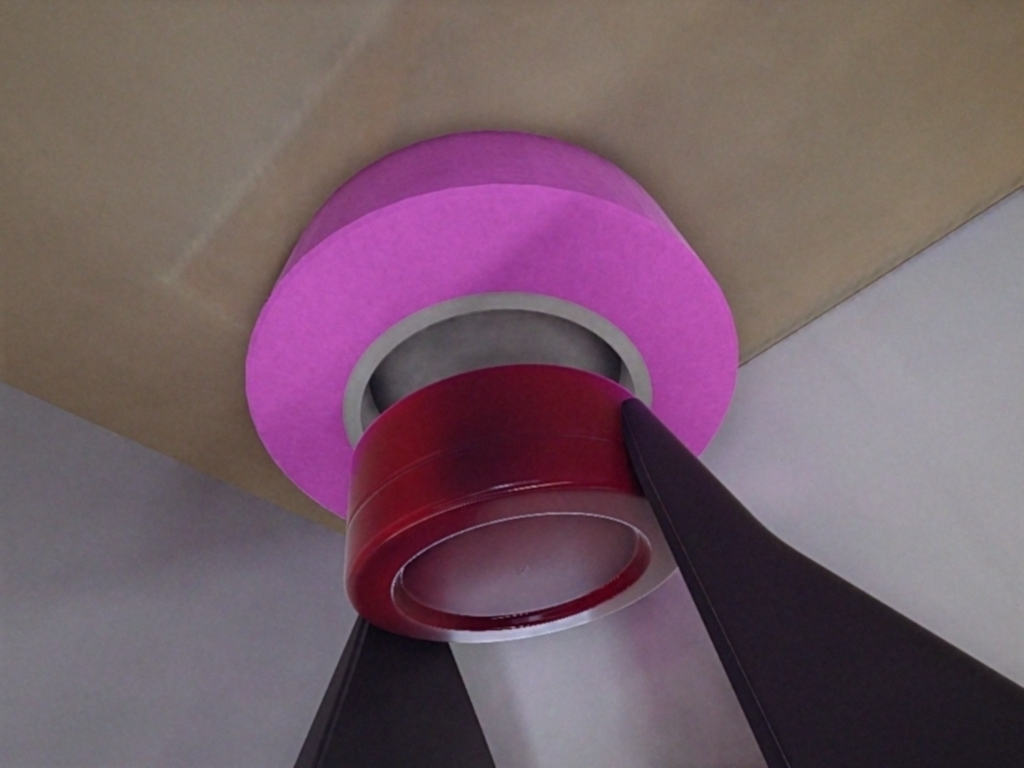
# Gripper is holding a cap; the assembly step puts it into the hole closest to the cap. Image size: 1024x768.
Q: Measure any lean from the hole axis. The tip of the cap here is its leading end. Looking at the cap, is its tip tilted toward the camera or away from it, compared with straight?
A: toward

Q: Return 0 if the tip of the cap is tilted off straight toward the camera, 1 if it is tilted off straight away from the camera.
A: 0

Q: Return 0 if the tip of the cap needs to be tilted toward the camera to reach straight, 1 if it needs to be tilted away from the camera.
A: 1

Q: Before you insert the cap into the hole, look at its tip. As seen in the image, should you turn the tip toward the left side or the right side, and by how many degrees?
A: The right side, 3.4 degrees

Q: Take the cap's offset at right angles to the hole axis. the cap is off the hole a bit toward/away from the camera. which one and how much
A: toward, 2 mm

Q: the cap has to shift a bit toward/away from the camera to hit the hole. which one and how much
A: away, 2 mm
